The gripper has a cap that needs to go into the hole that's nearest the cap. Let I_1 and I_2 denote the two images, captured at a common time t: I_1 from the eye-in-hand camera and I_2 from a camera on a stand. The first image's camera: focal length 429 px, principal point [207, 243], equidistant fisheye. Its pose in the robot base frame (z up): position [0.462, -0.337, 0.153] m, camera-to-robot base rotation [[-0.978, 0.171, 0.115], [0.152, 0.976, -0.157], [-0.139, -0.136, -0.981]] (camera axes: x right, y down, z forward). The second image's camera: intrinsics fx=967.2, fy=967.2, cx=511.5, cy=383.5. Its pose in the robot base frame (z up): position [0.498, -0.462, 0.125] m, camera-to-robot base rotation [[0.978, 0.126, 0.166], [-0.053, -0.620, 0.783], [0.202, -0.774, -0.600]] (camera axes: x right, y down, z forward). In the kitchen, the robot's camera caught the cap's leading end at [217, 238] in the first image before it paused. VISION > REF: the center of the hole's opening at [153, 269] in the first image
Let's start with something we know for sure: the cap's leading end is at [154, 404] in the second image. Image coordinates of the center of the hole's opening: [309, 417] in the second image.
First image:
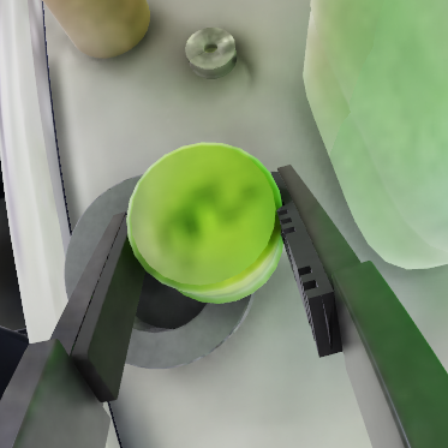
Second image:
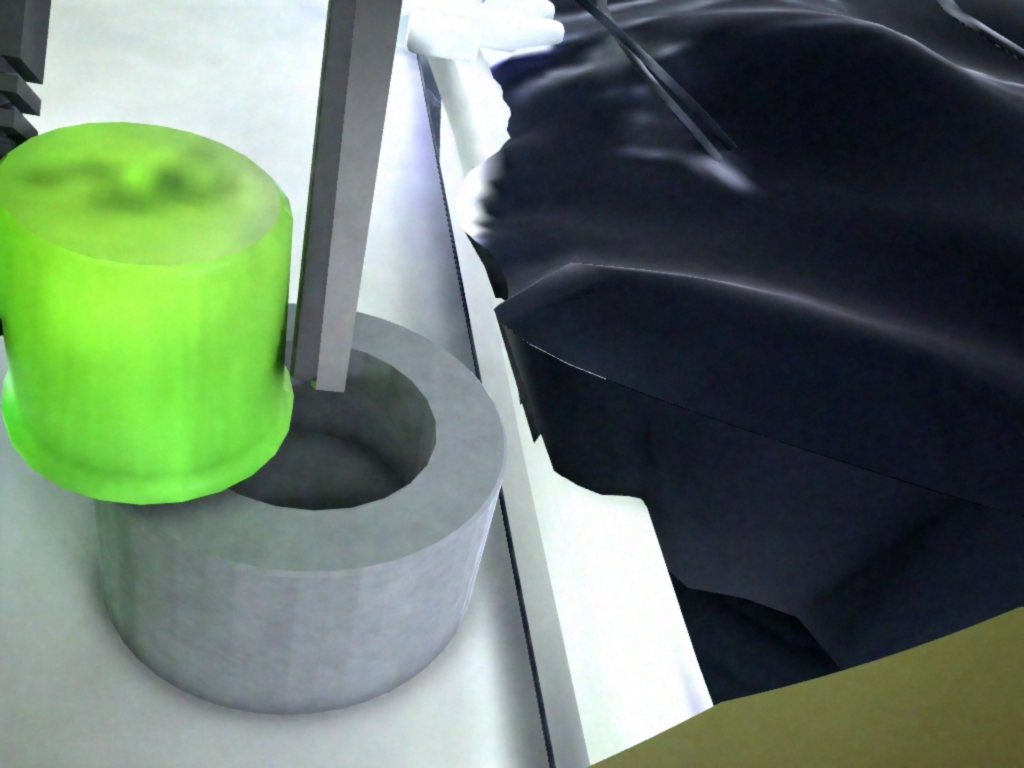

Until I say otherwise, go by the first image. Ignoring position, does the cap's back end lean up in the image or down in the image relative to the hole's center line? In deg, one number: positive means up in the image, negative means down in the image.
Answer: 3
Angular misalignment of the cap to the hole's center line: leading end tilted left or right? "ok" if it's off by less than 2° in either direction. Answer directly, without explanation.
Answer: Right
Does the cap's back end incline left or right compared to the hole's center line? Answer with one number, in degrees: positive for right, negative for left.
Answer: -3
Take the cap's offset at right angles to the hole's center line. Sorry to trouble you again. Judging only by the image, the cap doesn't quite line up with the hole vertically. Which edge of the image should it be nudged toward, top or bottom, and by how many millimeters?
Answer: Bottom, 8.3 mm
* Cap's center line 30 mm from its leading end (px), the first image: [194, 210]
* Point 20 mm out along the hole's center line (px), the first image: [132, 262]
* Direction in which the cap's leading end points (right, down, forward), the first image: [0.19, 0.19, 0.96]
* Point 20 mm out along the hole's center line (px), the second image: [320, 304]
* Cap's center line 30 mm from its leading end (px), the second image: [157, 220]
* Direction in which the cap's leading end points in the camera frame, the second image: [-0.25, 0.73, 0.64]
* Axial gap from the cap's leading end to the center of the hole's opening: 3.5 mm
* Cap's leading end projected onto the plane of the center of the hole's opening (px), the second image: [154, 423]
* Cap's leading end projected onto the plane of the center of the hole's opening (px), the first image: [219, 239]
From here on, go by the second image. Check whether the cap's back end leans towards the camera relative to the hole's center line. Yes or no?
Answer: Yes
